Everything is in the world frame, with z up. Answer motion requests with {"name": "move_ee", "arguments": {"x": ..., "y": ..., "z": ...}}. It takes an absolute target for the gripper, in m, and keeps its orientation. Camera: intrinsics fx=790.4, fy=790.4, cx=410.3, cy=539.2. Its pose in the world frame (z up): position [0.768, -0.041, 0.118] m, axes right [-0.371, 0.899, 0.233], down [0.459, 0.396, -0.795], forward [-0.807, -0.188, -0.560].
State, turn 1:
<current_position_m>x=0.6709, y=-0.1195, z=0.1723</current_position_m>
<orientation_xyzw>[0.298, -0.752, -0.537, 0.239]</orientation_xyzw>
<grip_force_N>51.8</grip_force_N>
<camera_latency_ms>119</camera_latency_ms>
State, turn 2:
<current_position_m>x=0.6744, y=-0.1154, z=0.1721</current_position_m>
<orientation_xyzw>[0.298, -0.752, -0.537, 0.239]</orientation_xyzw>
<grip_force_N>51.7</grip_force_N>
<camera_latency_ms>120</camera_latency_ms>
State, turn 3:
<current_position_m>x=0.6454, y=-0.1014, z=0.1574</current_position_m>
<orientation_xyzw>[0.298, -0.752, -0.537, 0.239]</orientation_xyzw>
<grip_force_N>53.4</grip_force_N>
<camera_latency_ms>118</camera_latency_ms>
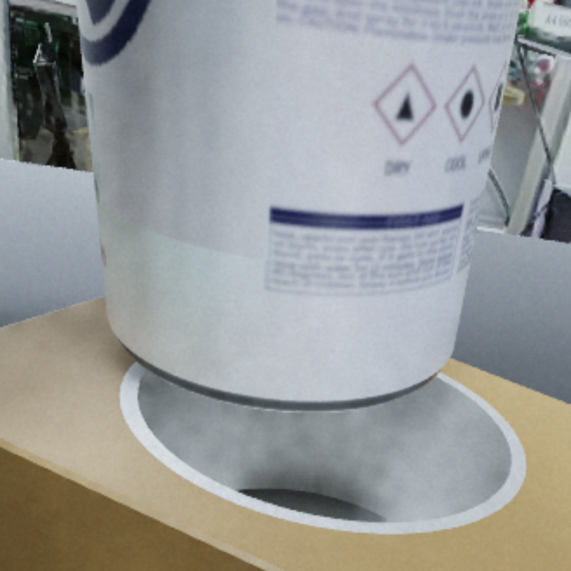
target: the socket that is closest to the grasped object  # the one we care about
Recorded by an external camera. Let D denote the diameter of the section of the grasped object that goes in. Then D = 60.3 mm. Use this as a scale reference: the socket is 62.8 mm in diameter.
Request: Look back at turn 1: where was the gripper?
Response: x=0.6709, y=-0.1195, z=0.1723

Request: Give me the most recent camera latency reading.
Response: 118 ms

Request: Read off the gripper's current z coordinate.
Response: 0.1574

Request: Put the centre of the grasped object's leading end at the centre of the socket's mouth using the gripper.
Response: {"name": "move_ee", "arguments": {"x": 0.6566, "y": -0.0850, "z": 0.1515}}
